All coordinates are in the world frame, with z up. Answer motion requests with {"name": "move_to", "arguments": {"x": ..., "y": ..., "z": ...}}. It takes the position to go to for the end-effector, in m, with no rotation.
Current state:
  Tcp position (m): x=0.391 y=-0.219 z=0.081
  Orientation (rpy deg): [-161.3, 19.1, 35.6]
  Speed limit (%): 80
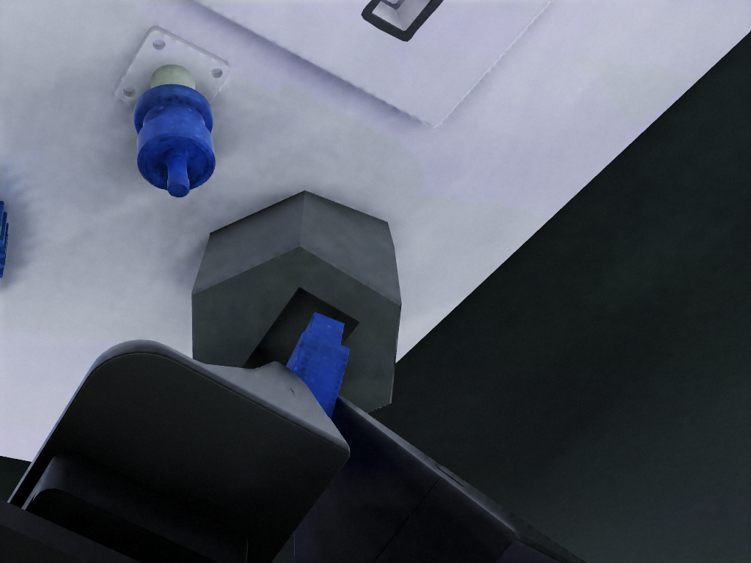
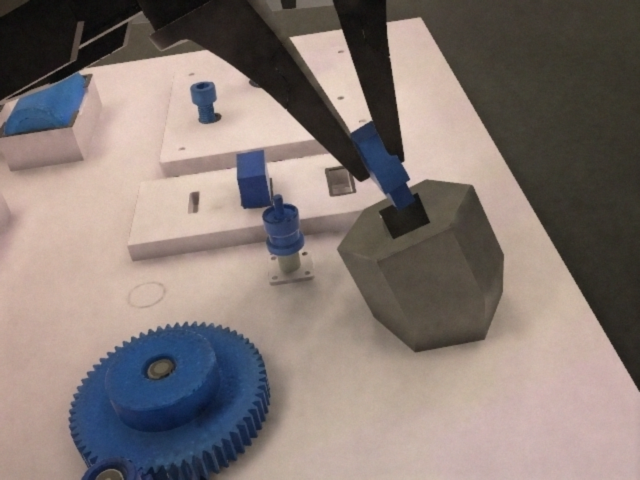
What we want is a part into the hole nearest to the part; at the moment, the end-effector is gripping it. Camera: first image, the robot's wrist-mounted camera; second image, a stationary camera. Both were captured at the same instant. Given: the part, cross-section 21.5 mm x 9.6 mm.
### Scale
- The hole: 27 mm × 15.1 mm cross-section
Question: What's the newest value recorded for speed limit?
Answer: 80%
